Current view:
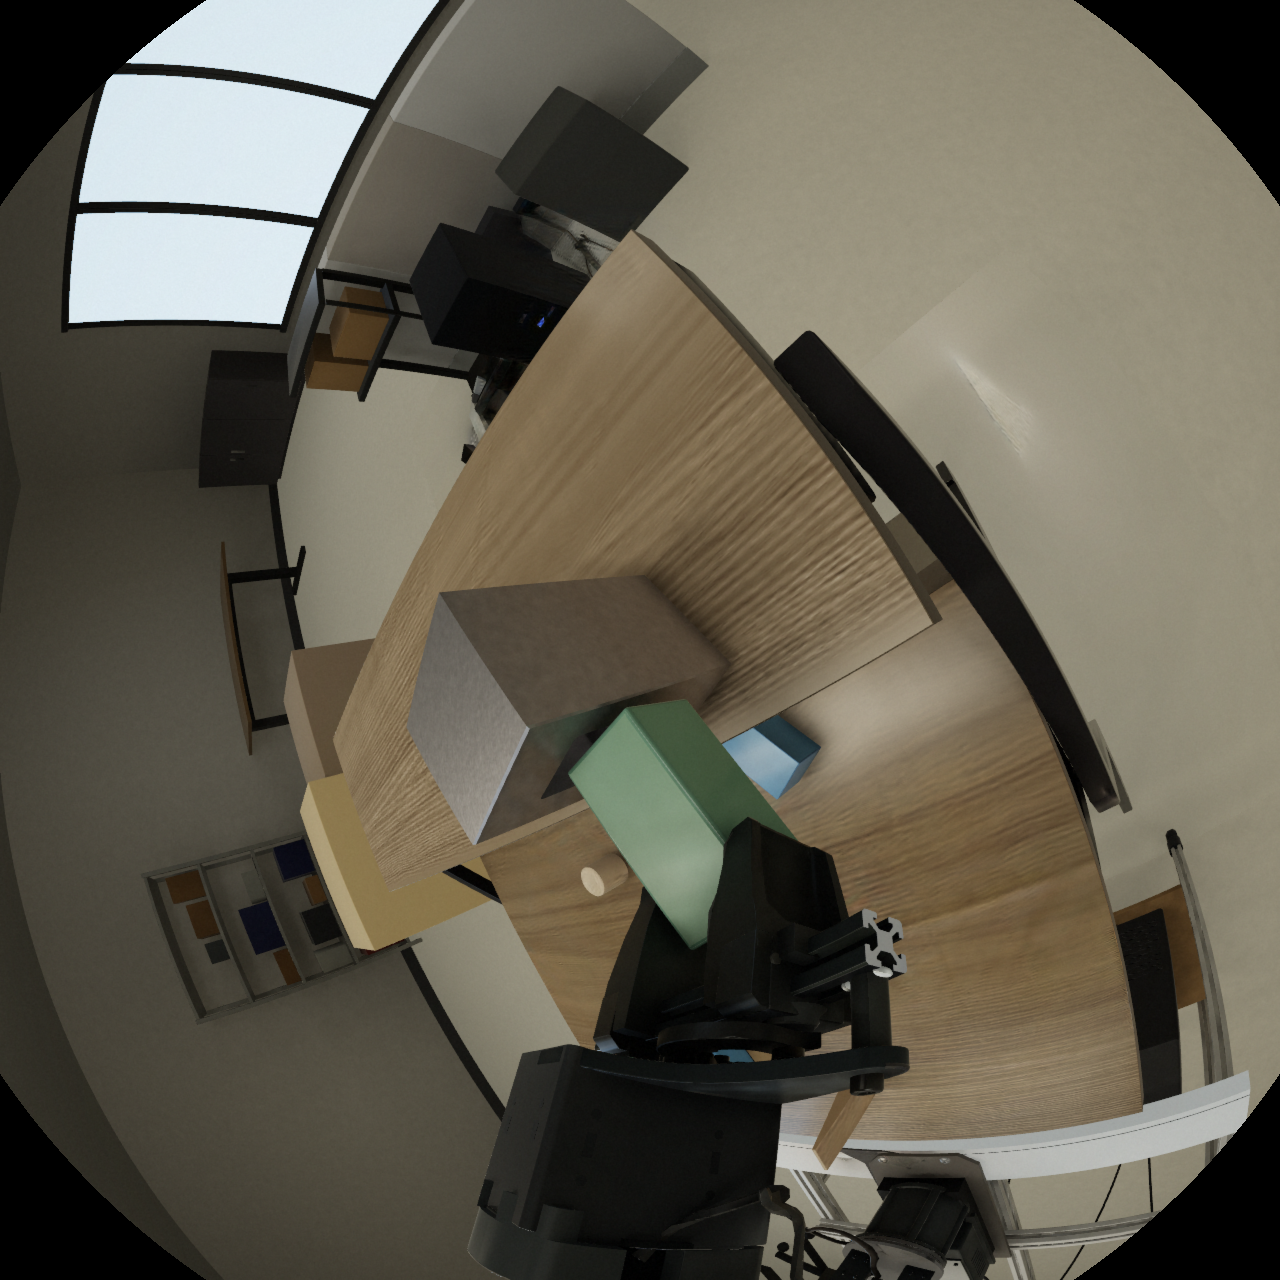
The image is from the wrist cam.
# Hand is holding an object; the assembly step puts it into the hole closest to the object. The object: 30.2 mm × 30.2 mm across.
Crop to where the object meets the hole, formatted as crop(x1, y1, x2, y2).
crop(440, 600, 750, 910)
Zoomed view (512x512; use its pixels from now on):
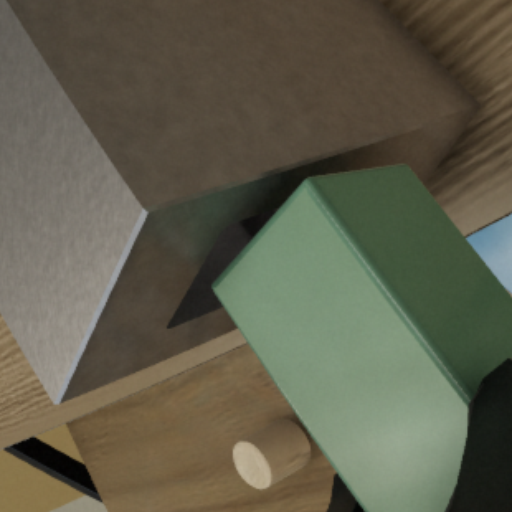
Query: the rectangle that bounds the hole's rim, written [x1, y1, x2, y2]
[164, 180, 355, 331]
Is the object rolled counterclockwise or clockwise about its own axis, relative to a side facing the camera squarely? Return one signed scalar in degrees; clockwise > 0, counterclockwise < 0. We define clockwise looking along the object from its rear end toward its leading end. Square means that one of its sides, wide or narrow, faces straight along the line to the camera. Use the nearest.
-35
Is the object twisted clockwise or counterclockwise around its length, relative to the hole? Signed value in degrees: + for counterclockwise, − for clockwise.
-11
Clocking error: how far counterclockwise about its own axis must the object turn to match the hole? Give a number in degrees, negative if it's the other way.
11
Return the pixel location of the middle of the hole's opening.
(259, 257)
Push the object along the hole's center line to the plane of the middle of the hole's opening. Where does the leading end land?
(295, 206)
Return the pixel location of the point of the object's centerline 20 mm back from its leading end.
(374, 313)
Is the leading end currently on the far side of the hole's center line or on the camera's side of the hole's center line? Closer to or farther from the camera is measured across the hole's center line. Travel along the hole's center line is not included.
Camera's side
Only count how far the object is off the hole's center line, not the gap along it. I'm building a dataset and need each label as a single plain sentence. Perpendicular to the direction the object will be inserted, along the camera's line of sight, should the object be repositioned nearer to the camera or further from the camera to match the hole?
It should be repositioned further from the camera.
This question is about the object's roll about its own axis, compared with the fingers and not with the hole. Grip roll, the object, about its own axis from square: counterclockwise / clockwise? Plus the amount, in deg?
10° clockwise
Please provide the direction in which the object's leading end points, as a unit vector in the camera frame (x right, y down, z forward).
[-0.56, -0.71, 0.42]
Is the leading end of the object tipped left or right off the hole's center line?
Right
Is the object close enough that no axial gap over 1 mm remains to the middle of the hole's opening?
No
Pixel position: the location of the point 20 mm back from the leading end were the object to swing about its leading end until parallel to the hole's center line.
(379, 308)
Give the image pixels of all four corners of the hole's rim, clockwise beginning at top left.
(224, 225), (355, 180), (285, 280), (164, 331)
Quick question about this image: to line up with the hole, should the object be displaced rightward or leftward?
It should be displaced leftward.
